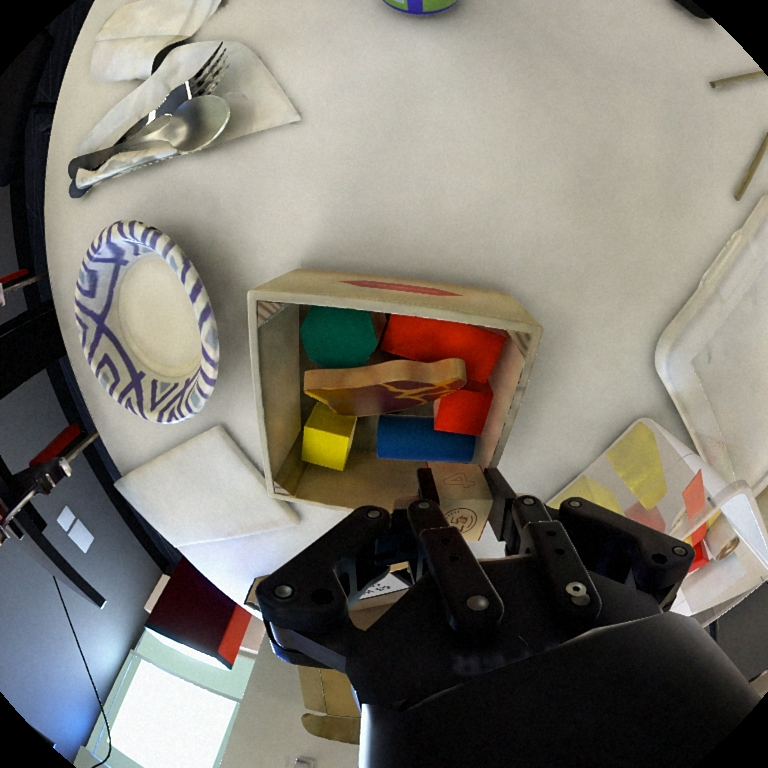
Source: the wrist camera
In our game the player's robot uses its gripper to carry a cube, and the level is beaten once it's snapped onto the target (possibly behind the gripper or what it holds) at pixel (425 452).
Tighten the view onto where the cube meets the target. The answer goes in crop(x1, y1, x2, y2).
crop(390, 340, 640, 590)
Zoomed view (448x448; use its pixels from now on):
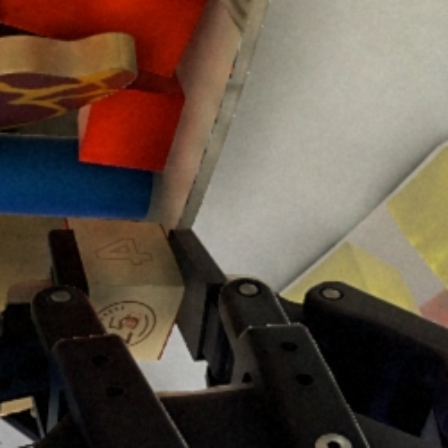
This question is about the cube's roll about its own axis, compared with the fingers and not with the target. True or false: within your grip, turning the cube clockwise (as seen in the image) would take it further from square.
True
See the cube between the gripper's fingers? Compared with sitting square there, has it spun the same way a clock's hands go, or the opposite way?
It has spun the same way as a clock's hands, by 7°.
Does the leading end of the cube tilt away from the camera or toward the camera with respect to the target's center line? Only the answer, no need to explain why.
away
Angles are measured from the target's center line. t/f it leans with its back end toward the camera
true
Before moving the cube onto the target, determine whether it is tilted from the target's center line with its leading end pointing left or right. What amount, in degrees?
7 degrees left
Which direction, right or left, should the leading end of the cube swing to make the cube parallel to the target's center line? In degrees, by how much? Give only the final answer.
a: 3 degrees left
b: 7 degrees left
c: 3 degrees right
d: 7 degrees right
d
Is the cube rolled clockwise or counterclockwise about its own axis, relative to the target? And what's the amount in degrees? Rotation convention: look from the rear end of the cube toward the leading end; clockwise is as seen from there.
7 degrees clockwise
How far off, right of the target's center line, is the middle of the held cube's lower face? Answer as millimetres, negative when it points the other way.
+12.7
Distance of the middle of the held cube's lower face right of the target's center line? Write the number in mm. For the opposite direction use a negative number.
+12.7
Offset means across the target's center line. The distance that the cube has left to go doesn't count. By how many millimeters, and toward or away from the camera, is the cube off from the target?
2.4 mm toward the camera.
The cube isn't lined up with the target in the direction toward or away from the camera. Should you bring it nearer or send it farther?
Farther
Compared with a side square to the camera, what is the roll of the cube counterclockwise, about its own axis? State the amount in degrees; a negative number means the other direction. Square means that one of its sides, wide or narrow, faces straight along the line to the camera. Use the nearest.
-24
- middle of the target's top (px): [63, 202]
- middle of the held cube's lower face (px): [103, 258]
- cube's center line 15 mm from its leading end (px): [111, 290]
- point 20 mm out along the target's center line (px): [62, 241]
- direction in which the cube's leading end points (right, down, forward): [0.00, -0.36, 0.93]
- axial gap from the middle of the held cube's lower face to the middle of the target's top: 30.6 mm
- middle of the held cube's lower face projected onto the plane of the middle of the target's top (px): [100, 195]
